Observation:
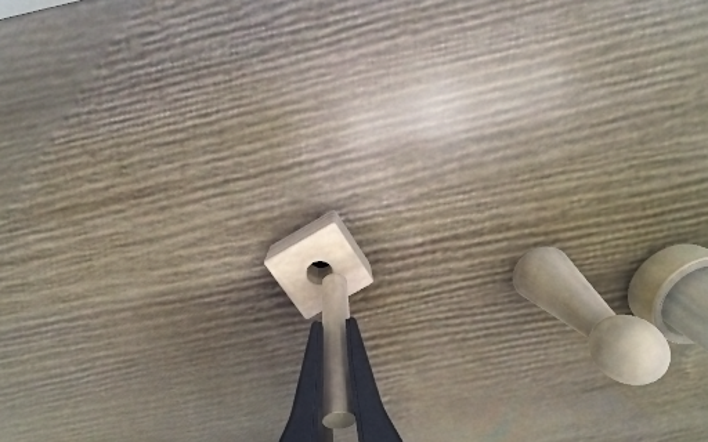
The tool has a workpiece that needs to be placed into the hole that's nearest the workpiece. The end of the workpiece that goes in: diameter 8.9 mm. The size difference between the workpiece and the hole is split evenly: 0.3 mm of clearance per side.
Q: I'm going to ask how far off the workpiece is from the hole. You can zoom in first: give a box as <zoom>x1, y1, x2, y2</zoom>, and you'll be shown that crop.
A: <zoom>270, 230, 410, 370</zoom>
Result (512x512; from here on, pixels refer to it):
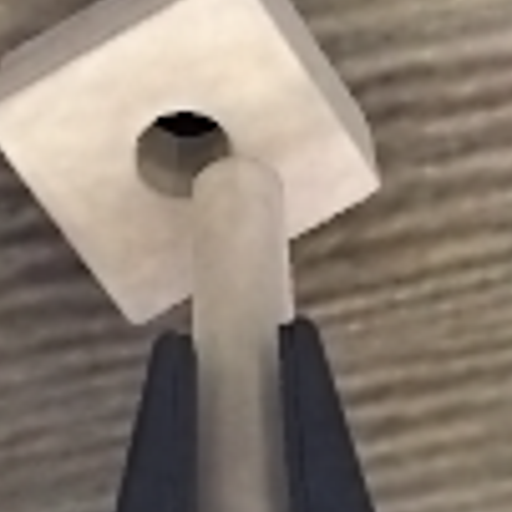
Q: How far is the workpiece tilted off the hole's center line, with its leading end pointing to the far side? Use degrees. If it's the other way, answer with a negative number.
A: -18
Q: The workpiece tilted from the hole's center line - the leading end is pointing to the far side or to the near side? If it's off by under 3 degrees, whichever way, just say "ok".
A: Near side
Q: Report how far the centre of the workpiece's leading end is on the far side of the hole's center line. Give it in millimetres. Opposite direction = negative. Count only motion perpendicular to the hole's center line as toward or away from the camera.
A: +0.1
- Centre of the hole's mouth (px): (184, 158)
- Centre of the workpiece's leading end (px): (237, 185)
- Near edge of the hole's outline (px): (184, 113)
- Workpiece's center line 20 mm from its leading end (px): (245, 356)
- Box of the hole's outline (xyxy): [134, 114, 232, 202]
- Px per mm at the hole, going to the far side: 9.1
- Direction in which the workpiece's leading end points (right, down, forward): [-0.07, -0.60, 0.79]
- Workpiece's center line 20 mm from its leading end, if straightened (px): (239, 298)
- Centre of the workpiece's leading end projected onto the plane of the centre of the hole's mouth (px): (237, 160)
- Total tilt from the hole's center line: 18 degrees
